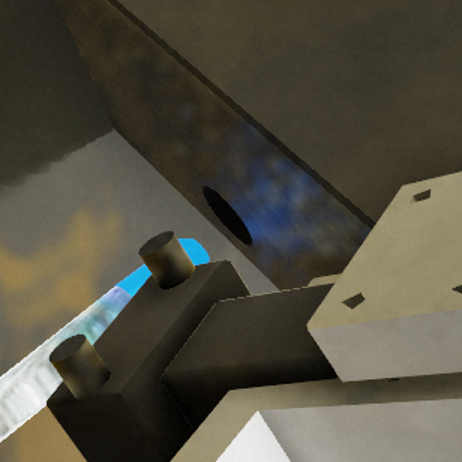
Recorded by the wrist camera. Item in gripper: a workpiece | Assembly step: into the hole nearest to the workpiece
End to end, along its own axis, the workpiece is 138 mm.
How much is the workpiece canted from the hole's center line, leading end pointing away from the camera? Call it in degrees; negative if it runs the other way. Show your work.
If it were straight, the workpiece would be seen about 80° from end-on
It's seen about 72° from end-on
Its rear end leans 80 - 72 = 8° towards the camera, so its leading end points away from the camera
Answer: 8
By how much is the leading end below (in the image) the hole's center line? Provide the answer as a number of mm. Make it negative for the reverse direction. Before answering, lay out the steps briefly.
Leading end at (199, 250), hole at (227, 215)
Gap along the axis ≈ 6.7 mm
Pushed straight in, it lands at (230, 225)
Its miss has a component of 9.9 px down in the image
Scale that way ≈ 6.05 px/mm
Offset = 9.9 / 6.05 = 1.6 mm
Answer: 1.6
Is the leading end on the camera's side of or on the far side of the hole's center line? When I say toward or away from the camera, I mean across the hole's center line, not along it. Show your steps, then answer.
Leading end at (199, 250), hole at (227, 215)
Gap along the axis ≈ 6.7 mm
Pushed straight in, it lands at (230, 225)
Its miss has a component of 3.4 px away from the camera
Scale that way ≈ 1.29 px/mm
Offset = 3.4 / 1.29 = 2.6 mm
Answer: Far side
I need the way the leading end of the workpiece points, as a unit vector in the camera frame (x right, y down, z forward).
[0.78, -0.61, 0.14]
